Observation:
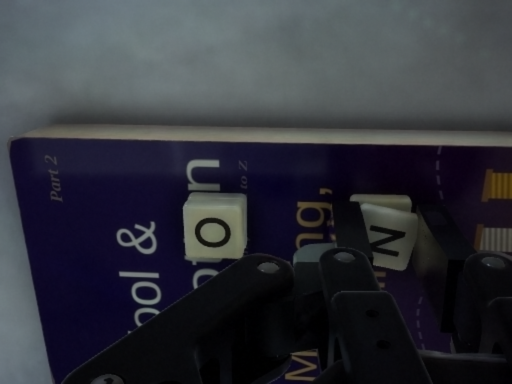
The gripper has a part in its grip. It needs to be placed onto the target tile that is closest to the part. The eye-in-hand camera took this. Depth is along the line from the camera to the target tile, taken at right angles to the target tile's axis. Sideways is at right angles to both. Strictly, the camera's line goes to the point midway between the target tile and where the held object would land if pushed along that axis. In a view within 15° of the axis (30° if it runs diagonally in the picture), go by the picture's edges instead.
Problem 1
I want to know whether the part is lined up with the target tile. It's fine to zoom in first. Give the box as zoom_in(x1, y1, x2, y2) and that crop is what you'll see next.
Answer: zoom_in(300, 160, 450, 310)
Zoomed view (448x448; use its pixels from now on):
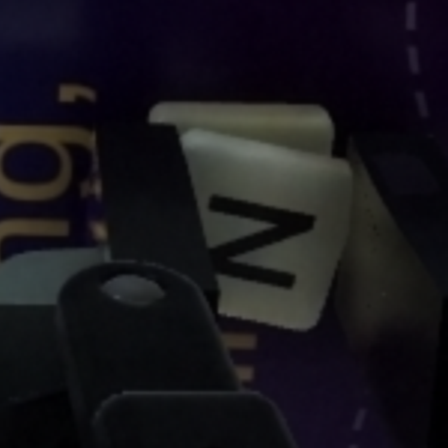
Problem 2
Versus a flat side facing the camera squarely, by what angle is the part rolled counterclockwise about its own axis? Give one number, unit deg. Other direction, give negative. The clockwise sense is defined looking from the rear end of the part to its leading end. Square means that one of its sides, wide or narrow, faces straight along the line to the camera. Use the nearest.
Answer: -30
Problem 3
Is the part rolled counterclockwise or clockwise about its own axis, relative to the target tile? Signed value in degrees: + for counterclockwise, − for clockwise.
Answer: -11
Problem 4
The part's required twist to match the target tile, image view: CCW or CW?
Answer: CCW
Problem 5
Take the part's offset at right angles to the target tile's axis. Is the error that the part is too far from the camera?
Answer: Yes
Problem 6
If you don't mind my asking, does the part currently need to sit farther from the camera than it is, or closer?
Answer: closer
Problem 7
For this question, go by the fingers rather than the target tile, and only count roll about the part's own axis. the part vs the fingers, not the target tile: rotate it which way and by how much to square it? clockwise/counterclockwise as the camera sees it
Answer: counterclockwise, 11°
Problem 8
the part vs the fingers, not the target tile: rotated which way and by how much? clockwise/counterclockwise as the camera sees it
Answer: clockwise, 11°
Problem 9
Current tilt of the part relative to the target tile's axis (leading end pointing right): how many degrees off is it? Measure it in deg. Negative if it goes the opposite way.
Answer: 1
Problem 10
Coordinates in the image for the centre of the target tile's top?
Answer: [237, 199]
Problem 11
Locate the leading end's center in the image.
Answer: [247, 222]
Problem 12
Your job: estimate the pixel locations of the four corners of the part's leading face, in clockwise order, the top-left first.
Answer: [183, 124], [362, 161], [308, 316], [137, 280]
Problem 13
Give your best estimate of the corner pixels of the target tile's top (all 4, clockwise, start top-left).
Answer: [152, 115], [338, 118], [320, 281], [142, 277]
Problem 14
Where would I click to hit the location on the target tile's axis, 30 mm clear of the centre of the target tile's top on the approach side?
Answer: [286, 343]
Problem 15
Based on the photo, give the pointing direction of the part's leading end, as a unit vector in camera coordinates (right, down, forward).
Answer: [0.09, -0.38, 0.92]
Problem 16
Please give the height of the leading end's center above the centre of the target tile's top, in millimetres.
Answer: 1.0
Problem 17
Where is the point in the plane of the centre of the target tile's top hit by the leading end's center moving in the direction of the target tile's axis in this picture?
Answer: [245, 218]
